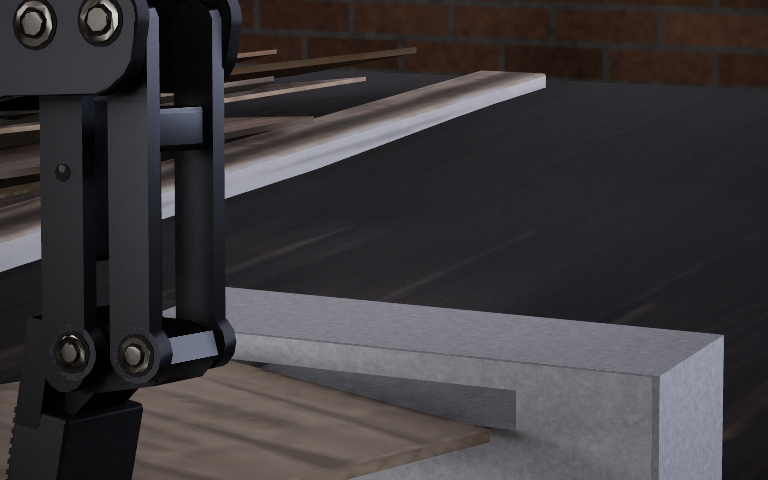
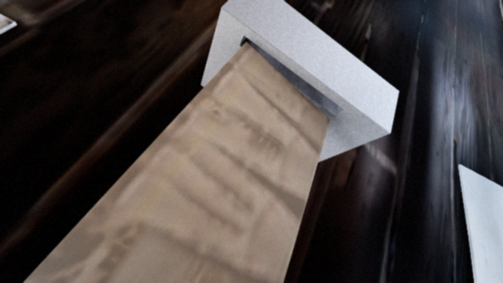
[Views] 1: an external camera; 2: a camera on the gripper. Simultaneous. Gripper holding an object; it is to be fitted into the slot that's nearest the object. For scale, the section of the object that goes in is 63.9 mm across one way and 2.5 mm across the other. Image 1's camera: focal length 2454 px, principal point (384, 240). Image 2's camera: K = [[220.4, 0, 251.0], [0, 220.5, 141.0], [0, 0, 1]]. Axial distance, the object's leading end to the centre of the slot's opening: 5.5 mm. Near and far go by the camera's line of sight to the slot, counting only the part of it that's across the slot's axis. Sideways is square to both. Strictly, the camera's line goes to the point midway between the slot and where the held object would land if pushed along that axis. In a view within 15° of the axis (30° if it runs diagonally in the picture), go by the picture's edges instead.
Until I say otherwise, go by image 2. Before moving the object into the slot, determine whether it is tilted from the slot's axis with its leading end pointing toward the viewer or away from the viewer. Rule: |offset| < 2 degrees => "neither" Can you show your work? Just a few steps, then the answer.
If it were straight, the object would be seen about 45° from end-on
It's seen about 37° from end-on
Its tail end leans 45 - 37 = 8° toward the viewer, so its leading end points away from the viewer
Final answer: away
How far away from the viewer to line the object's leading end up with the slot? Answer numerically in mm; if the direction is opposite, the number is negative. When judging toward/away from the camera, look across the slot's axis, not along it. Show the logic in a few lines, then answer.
Image 2: leading end at (289, 84), slot at (292, 77)
Image 1: leading end at (343, 396), slot at (354, 391)
Let g be the gap along the axis, d the offset away from image 2's camera, and s the offset to the right in image 2
s ≈ 0.4 mm
In image 2 it looks 3.6 mm out along the axis: 0.69 g + 0.73 d = 3.6
In image 1 it looks -0.1 mm across the axis (down is positive): 0.94 d + 0.35 s = -0.1
Solving: g = 5.5 mm, d = -0.3 mm
Final answer: 0.3
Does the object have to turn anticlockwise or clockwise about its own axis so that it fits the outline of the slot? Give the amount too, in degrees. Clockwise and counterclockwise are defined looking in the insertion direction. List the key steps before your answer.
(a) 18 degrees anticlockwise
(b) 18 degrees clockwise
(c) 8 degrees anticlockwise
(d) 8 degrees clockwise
Across its leading end, its midline runs from (245, 43) to (328, 120)
Matched to the slot, that would run from (241, 49) to (334, 117)
So it's rolled about 8° clockwise
Final answer: c
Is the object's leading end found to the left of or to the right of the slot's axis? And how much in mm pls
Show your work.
Leading end at (289, 84), slot at (292, 77)
Gap along the axis ≈ 5.5 mm
Pushed straight in, it lands at (292, 77)
Its miss has a component of 0.7 px to the right
Scale that way ≈ 1.76 px/mm
Offset = 0.7 / 1.76 = 0.4 mm
Final answer: 0.4 mm right
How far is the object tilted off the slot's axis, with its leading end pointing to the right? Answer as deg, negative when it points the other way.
-1
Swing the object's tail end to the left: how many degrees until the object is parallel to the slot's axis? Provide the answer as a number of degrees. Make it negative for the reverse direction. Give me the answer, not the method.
1
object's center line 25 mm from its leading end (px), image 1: (280, 409)
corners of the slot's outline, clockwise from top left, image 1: (202, 355), (516, 390), (516, 430), (203, 393)
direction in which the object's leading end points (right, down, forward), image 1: [0.45, -0.04, 0.89]
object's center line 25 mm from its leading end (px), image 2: (274, 112)
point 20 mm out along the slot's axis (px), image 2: (278, 101)
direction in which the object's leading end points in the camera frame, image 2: [0.40, -0.71, 0.59]
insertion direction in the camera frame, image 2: [0.45, -0.76, 0.47]
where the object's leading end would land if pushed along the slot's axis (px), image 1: (356, 390)
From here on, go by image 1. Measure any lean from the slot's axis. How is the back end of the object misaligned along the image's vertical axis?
Tilted up
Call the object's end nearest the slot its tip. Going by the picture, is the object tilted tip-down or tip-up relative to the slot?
tip-down
